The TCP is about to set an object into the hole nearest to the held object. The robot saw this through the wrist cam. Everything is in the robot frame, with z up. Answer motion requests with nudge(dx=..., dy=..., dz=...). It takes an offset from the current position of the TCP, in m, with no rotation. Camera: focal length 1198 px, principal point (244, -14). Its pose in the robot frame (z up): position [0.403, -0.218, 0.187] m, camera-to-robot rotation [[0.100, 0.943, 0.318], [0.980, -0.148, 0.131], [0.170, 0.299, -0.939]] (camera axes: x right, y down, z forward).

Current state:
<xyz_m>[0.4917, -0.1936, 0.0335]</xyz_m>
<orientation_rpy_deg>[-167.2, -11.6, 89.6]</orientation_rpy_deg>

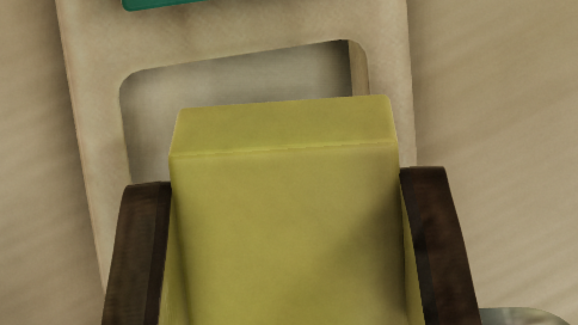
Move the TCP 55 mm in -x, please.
nudge(dx=-0.0550, dy=0.0000, dz=0.0000)
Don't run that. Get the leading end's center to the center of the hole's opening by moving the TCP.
nudge(dx=-0.0006, dy=-0.0038, dz=-0.0102)
